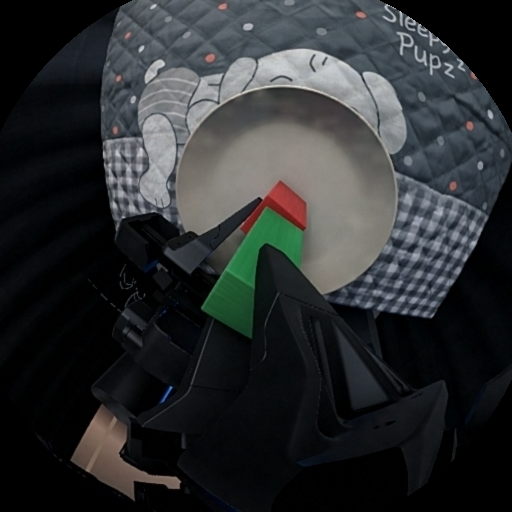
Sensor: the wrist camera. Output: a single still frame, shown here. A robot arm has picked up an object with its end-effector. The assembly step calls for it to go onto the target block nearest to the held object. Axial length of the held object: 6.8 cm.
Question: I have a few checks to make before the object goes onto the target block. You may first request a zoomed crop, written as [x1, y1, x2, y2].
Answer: [160, 140, 370, 350]
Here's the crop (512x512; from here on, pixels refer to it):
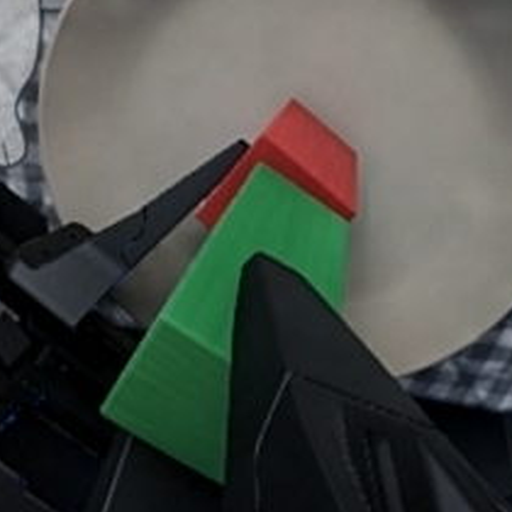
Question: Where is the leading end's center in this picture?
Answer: (276, 230)
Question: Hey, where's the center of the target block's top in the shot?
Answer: (272, 215)
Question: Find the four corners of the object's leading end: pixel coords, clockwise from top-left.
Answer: (260, 160), (350, 222), (290, 292), (207, 237)
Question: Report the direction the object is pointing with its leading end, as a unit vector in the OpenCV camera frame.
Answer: [0.24, -0.52, 0.82]
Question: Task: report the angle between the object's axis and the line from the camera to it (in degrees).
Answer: 27.0 deg
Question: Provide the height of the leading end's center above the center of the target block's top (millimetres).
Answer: 1 mm
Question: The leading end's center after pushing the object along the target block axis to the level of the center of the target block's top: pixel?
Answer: (277, 228)
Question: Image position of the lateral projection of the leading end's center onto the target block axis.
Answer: (272, 217)
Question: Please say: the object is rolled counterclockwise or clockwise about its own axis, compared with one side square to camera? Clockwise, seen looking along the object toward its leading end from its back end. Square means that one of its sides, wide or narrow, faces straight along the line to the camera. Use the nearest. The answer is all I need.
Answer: Clockwise
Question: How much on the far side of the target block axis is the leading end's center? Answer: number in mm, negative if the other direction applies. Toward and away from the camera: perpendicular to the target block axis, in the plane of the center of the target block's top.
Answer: +3
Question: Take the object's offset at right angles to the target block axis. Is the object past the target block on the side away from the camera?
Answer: Yes
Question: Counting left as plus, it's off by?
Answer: -2 mm
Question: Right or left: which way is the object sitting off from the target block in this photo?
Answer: right
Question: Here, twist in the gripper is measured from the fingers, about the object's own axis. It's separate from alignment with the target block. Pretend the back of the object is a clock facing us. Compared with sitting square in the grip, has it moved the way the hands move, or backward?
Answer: It has moved backward, 6.5°.
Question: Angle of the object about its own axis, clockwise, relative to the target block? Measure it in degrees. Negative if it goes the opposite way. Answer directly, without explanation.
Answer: -5.8
